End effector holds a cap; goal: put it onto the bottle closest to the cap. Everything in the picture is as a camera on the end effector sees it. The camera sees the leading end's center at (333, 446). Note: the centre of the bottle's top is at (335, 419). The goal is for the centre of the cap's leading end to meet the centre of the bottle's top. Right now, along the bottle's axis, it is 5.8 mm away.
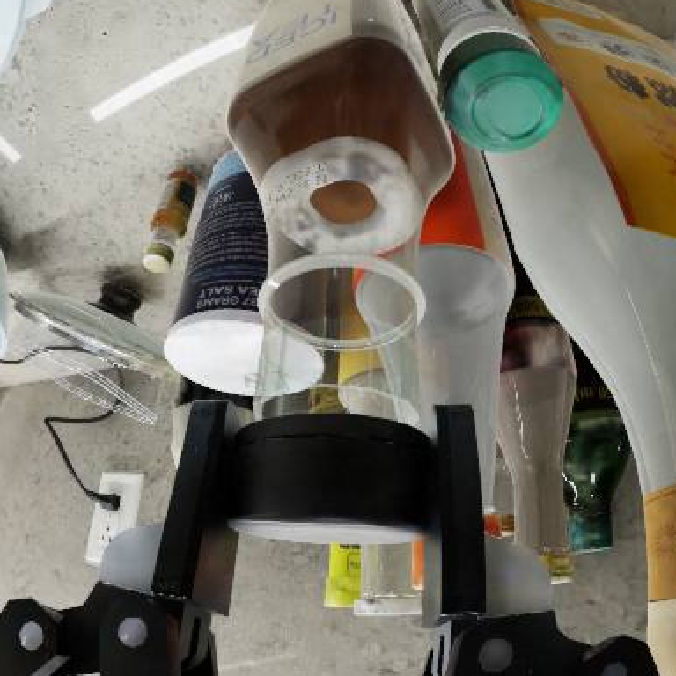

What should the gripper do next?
It's lined up and straight, so push it straight on.
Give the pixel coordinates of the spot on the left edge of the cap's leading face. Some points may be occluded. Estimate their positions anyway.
(235, 440)
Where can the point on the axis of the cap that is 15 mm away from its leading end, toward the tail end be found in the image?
(329, 519)
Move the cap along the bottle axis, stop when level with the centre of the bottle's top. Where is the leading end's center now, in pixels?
(334, 419)
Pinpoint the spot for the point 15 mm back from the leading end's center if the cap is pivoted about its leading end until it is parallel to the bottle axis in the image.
(328, 519)
